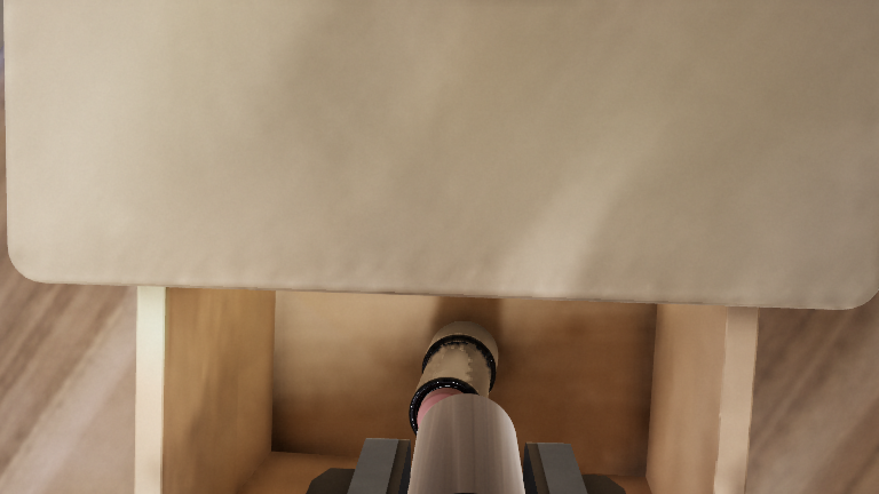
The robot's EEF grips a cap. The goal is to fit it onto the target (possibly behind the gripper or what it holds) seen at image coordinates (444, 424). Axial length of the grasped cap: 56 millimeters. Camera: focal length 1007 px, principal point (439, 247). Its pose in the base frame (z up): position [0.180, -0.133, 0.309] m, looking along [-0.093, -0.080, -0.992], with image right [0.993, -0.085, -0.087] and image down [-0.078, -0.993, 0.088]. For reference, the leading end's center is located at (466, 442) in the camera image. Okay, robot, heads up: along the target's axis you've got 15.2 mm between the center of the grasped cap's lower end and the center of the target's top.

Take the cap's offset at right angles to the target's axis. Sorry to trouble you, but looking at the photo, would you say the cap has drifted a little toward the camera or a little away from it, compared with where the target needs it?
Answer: toward

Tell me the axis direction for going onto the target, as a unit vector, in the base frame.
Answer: [0.00, 0.00, -1.00]

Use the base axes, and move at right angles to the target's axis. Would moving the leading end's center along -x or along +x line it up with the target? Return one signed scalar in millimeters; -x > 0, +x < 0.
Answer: 5

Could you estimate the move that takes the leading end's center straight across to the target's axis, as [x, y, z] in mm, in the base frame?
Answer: [-5.4, -0.2, 0.0]

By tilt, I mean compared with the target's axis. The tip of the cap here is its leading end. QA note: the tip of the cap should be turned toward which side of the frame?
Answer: Right

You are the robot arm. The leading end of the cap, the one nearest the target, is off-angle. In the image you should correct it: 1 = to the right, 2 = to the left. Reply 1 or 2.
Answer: 1

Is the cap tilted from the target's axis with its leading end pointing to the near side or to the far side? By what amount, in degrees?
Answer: 1° to the far side

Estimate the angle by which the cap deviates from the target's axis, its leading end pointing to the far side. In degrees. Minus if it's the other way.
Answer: 1
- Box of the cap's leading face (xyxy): [416, 393, 516, 491]
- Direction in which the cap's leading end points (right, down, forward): [0.03, -0.08, 1.00]
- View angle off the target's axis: 16°
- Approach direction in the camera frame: [0.09, -0.09, 0.99]
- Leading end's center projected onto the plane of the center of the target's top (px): (471, 421)
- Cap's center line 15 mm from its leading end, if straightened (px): (461, 467)
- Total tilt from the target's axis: 3°
